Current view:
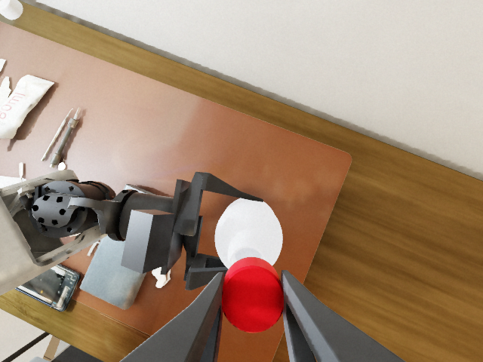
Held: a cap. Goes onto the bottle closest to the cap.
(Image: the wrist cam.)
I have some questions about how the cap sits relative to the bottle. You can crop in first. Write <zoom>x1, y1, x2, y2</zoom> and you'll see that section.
<zoom>200, 230, 300, 330</zoom>
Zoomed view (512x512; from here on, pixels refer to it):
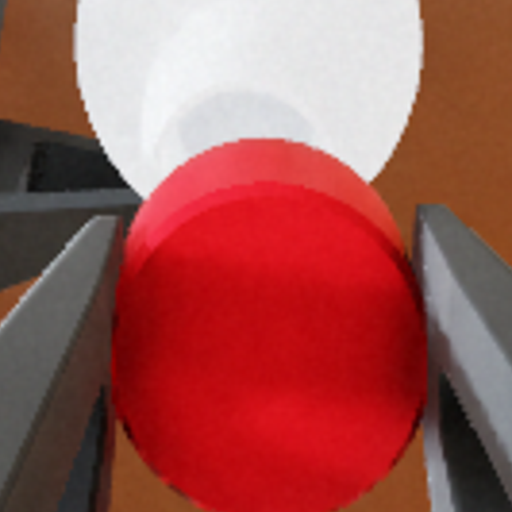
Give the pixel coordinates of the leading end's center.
(264, 285)
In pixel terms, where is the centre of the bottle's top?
(243, 175)
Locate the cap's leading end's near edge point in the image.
(264, 135)
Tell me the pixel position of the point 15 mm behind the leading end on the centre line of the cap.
(269, 354)
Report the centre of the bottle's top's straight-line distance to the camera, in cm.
14.6 cm
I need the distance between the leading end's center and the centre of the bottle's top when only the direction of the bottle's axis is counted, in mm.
24.3 mm
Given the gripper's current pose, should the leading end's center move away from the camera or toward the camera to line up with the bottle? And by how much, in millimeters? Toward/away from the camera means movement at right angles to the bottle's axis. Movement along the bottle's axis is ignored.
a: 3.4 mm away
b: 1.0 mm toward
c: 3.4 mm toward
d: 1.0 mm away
c
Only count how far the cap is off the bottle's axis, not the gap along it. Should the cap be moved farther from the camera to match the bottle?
No
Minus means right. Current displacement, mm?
-2.5 mm
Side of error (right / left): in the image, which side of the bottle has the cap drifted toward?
Right
